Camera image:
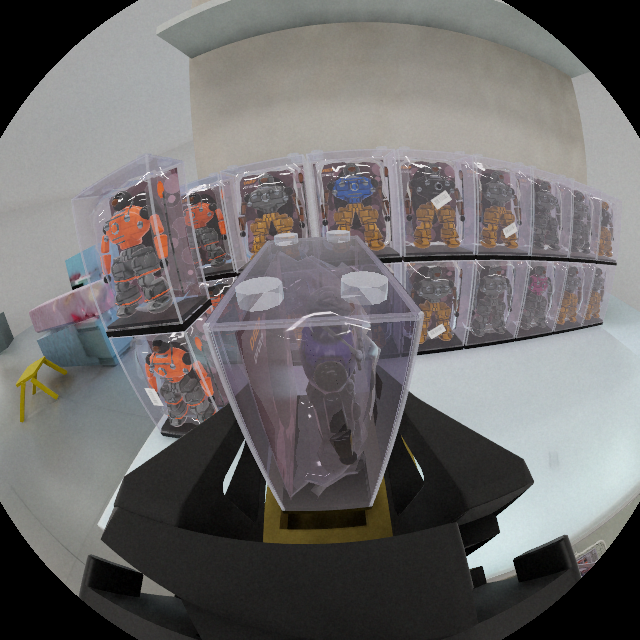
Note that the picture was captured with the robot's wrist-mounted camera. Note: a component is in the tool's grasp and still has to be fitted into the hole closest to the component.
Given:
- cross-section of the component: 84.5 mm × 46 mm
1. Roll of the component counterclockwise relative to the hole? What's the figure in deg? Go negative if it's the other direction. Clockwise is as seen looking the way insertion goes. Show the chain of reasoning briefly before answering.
Across its leading end, its midline runs from (287, 450) to (361, 446)
Matched to the hole, that would run from (287, 450) to (361, 447)
So it's rolled about 1° counterclockwise
Answer: 1
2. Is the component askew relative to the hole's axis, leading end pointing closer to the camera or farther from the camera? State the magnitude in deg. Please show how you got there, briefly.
Leading end at (324, 449)
50 mm back along its center line: (320, 395)
If it were straight, that would be at (314, 390)
The difference has a component of 5.4 px closer to the camera
At about 1.36 px/mm, that's 5.4 / 1.36 = 4.0 mm
Its upper end leans asin(4.0 / 50) = 5° that way, so its leading end points farther from the camera
Answer: farther, 5°
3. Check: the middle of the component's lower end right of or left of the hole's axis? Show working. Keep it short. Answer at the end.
Leading end at (324, 449), hole at (322, 465)
Gap along the axis ≈ 7.0 mm
Pushed straight in, it lands at (325, 455)
Its miss has a component of 5.0 px right
Scale that way ≈ 1.6 px/mm
Offset = 5.0 / 1.6 = 3.1 mm
Answer: right
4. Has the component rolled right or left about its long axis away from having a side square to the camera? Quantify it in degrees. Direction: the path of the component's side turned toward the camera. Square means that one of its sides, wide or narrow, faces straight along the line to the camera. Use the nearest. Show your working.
Across its leading end, its midline runs from (287, 450) to (361, 446)
Square to the camera, that would run from (287, 451) to (361, 446)
So it's rolled about 1° left
Answer: left, 1°
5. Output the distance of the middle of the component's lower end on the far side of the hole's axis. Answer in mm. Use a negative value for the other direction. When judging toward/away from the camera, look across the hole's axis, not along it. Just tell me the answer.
7.3
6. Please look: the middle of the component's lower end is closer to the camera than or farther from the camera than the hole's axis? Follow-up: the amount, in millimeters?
farther, 7.3 mm
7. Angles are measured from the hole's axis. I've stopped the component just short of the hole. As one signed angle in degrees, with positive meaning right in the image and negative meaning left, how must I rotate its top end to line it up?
-3°
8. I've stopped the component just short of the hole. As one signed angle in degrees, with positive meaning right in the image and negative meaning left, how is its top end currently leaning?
3°
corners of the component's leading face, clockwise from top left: (290, 401), (353, 398), (371, 509), (283, 513)
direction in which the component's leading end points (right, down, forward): [0.05, 0.87, 0.49]
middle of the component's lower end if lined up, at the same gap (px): (321, 459)
